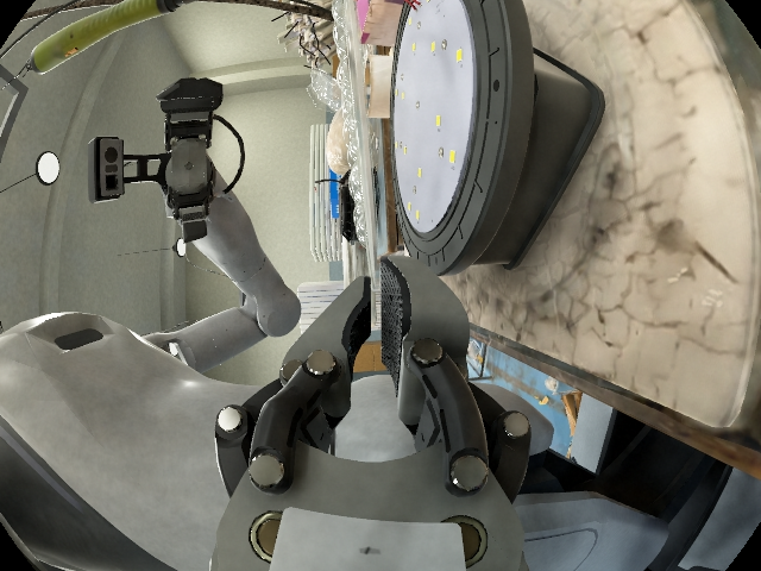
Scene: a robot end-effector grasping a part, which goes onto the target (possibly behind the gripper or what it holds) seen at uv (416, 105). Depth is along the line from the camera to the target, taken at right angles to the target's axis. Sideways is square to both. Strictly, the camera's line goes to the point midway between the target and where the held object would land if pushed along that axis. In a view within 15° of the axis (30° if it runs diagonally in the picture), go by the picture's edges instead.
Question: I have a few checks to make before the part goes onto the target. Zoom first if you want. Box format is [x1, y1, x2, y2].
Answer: [240, 0, 650, 410]
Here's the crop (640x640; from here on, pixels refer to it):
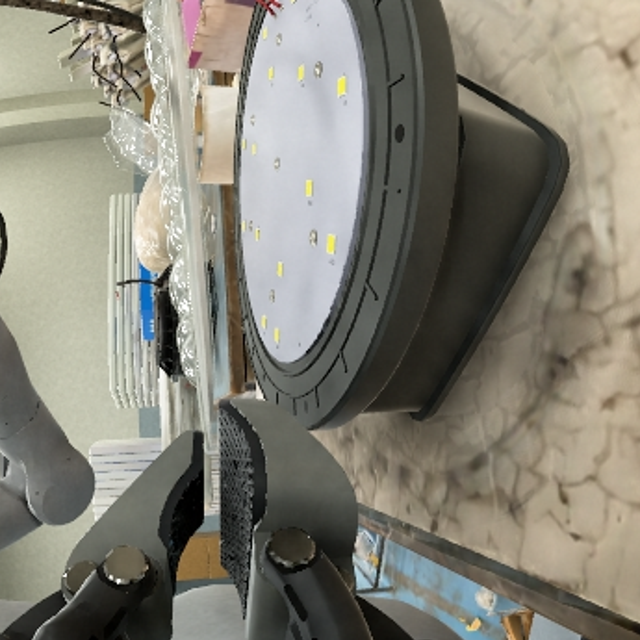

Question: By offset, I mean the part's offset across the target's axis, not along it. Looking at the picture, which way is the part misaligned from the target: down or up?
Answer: Down

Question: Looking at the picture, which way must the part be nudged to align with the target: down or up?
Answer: Up

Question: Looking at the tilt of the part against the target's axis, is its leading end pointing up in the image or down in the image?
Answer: Up

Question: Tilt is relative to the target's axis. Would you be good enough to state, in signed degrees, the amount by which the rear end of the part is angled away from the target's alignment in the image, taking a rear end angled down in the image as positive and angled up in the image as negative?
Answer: +6°

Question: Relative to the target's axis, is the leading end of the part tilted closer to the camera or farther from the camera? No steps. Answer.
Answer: Closer

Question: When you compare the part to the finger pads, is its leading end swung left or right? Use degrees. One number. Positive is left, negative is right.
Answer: -83

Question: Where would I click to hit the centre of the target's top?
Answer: (275, 164)

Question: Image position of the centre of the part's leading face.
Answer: (185, 183)

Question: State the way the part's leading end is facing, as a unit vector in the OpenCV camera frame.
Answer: [0.99, -0.12, 0.03]

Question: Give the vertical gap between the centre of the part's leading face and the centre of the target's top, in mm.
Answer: 33.9

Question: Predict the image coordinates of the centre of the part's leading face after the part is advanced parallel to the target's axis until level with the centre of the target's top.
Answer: (275, 185)

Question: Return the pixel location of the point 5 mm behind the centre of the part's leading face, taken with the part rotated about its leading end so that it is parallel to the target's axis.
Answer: (172, 183)

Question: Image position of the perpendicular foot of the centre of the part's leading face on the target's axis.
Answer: (185, 161)

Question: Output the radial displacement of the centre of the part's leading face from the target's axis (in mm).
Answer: 8.8
